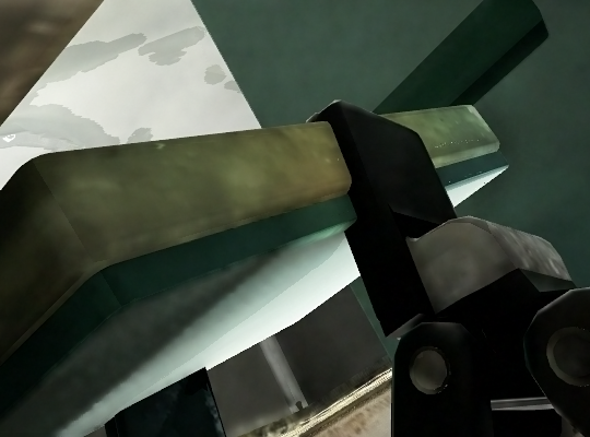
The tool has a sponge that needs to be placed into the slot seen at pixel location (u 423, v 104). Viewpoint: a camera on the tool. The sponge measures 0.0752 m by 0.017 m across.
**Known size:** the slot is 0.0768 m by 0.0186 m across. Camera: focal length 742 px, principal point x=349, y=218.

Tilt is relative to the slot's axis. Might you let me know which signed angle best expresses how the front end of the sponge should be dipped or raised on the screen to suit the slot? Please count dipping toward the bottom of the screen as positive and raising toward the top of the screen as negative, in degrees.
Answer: +3.8°
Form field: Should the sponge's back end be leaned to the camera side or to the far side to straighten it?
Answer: The back end should be leaned 10.2° to the far side.
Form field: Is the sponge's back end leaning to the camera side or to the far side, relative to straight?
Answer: The back end leans 10.2° to the camera side.
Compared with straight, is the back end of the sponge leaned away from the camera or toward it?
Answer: Toward the camera
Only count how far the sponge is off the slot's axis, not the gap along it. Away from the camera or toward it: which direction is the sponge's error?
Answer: Away from the camera.
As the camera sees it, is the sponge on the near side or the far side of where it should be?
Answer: the far side
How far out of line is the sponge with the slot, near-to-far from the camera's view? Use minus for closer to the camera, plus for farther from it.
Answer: +2.3 mm
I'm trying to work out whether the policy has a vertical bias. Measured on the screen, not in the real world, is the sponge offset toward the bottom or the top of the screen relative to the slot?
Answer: Bottom
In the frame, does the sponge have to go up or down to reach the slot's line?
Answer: It has to go up in the frame.
